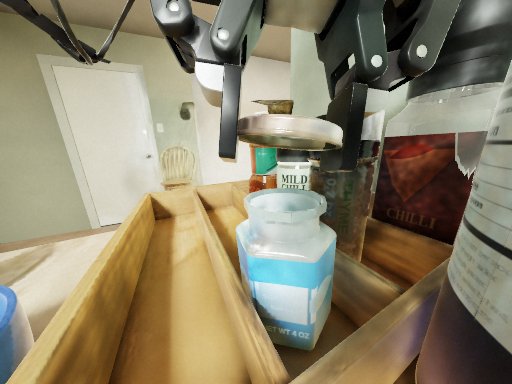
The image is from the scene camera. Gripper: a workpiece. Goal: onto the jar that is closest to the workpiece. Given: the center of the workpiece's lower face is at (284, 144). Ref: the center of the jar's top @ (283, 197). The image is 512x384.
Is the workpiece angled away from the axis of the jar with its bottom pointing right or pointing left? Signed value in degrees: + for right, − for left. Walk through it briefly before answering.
Bottom at (284, 144)
10 mm back along its center line: (287, 122)
If it were straight, that would be at (284, 122)
The difference has a component of 3.0 px right
At about 2.14 px/mm, that's 3.0 / 2.14 = 1.4 mm
Its top leans asin(1.4 / 10) = 8° that way, so its bottom points left
So: -8
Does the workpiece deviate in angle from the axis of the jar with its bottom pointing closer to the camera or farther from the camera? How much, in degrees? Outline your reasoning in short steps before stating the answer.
If it were straight, the workpiece would be seen about 90° from end-on
It's seen about 97° from end-on
Its top leans 97 - 90 = 7° farther from the camera, so its bottom points closer to the camera
So: 7° closer
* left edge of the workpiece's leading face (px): (235, 139)
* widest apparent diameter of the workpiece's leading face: 109 px
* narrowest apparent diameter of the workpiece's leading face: 13 px
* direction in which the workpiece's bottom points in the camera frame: [-0.11, 0.98, 0.18]
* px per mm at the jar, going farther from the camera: 0.6
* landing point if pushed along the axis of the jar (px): (284, 197)
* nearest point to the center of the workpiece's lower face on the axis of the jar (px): (283, 144)
